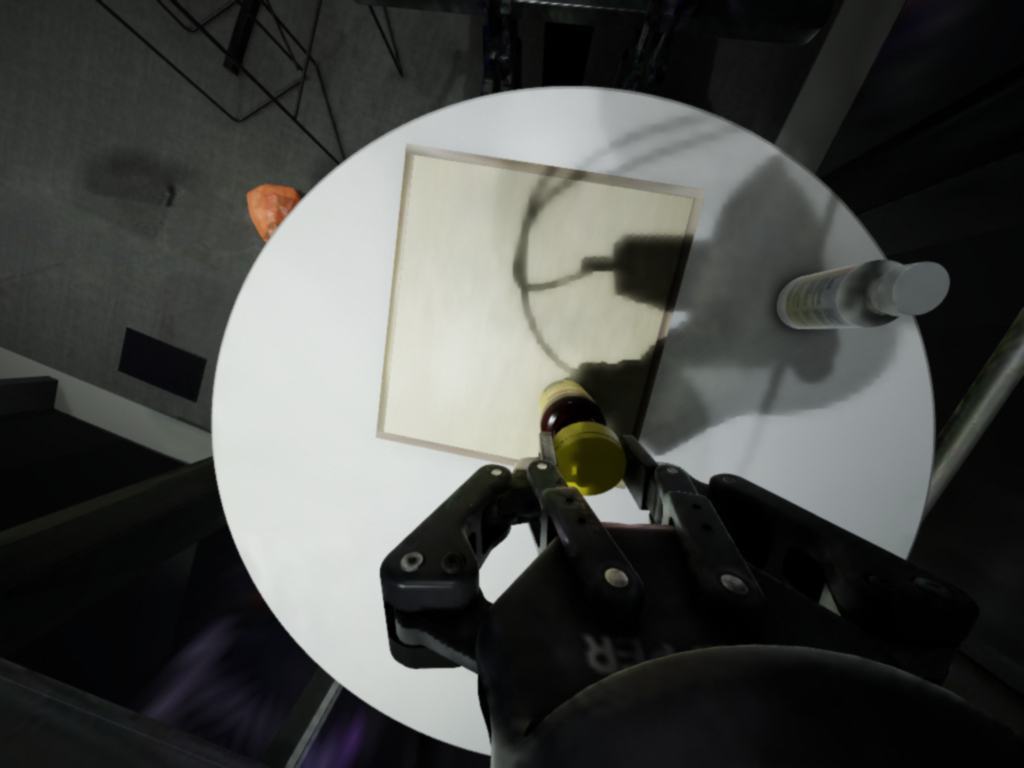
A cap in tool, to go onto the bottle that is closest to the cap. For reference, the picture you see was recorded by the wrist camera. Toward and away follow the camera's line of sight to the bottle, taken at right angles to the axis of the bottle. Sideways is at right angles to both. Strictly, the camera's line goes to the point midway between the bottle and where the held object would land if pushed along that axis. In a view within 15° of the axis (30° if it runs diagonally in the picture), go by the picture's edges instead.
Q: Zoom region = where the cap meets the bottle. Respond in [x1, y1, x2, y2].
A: [490, 370, 650, 530]
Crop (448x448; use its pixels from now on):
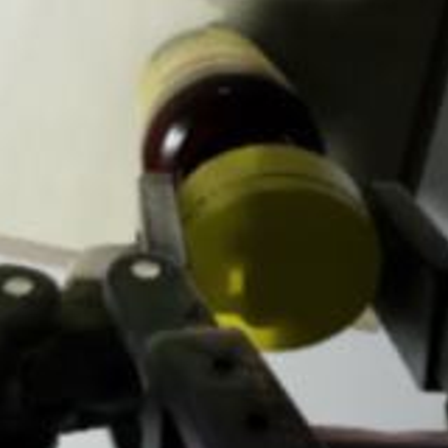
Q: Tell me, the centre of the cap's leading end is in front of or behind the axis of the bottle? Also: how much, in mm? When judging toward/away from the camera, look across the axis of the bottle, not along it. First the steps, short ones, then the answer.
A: Leading end at (263, 228), bottle at (244, 188)
Gap along the axis ≈ 40.4 mm
Pushed straight on, it lands at (237, 166)
Its miss has a component of 23.0 px toward the viewer
Scale that way ≈ 3.84 px/mm
Offset = 23.0 / 3.84 = 6.0 mm
=> in front, 6.0 mm
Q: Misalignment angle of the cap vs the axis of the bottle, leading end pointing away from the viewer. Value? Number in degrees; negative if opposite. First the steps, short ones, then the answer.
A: If it were straight, the cap would be seen about 24° from end-on
It's seen about 38° from end-on
Its rear end leans 38 - 24 = 14° away from the viewer, so its leading end points toward the viewer
=> -14
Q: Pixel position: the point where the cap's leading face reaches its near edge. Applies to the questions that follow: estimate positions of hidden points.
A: (228, 150)
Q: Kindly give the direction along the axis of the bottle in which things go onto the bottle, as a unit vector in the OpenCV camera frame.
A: [0.08, -0.16, 0.98]
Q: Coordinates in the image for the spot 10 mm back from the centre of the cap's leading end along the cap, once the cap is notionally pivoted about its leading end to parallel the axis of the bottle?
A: (272, 248)
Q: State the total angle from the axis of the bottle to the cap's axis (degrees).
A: 15°
